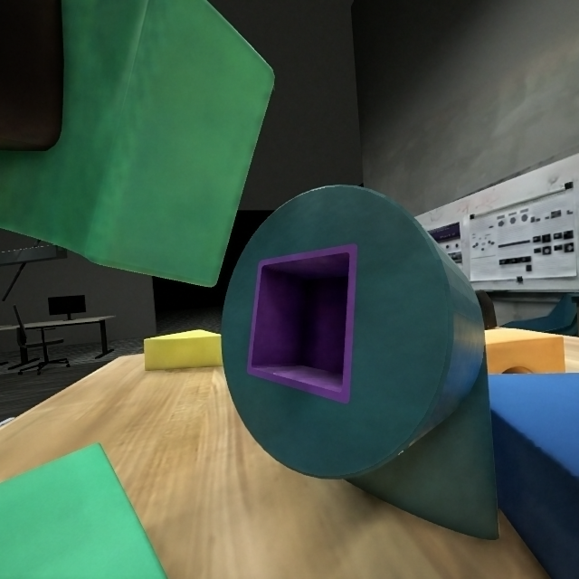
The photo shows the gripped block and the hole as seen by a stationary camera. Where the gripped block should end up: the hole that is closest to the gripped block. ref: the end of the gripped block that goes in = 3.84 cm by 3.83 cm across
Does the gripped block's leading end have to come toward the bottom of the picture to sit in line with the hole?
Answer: Yes
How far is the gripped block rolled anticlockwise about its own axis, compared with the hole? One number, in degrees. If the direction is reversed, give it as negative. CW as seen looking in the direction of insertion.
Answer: -16.9
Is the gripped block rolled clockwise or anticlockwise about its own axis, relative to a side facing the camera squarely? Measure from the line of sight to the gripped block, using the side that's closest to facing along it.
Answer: Anticlockwise
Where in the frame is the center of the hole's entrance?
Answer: (294, 316)
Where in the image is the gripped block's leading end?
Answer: (207, 191)
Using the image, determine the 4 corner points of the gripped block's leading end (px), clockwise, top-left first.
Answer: (198, 127), (283, 78), (220, 291), (161, 258)
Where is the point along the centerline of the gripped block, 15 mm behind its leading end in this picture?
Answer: (133, 155)
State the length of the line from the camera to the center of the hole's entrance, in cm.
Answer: 8.4 cm
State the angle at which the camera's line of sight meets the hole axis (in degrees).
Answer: 43.0 deg
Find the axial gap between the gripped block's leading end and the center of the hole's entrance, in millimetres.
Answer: 37.4 mm
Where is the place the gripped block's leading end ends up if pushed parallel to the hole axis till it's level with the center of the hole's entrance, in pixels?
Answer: (310, 241)
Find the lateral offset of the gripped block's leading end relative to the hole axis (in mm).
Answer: 25.7 mm
